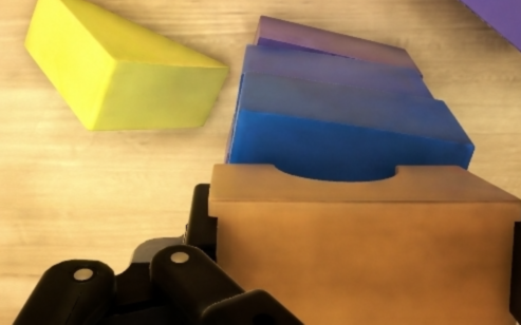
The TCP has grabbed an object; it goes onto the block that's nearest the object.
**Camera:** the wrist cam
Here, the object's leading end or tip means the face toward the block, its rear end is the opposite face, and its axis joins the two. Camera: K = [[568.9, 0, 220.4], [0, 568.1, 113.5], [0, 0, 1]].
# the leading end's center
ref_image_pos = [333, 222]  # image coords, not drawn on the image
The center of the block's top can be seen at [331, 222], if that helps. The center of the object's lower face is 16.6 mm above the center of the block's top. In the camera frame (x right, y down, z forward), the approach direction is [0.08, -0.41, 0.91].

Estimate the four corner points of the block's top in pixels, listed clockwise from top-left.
[235, 106], [478, 143], [414, 321], [207, 289]
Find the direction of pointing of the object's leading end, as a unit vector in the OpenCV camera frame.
[0.01, -0.14, 0.99]
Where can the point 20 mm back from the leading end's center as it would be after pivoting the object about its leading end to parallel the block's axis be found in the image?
[341, 264]
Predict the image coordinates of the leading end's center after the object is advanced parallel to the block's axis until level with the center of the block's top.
[328, 193]
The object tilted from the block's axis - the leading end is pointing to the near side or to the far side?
far side
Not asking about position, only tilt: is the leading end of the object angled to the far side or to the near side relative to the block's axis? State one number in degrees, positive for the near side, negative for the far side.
-15.0
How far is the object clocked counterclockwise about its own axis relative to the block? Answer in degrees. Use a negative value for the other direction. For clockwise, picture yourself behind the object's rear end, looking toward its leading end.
+8.0
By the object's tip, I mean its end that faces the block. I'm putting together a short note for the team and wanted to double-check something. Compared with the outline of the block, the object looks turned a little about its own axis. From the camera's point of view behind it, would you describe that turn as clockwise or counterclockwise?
Counterclockwise
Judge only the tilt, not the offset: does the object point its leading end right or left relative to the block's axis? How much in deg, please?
6.9 deg left
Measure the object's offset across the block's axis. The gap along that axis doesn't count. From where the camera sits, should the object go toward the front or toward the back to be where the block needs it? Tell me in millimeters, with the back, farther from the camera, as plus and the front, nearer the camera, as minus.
+11.6 mm
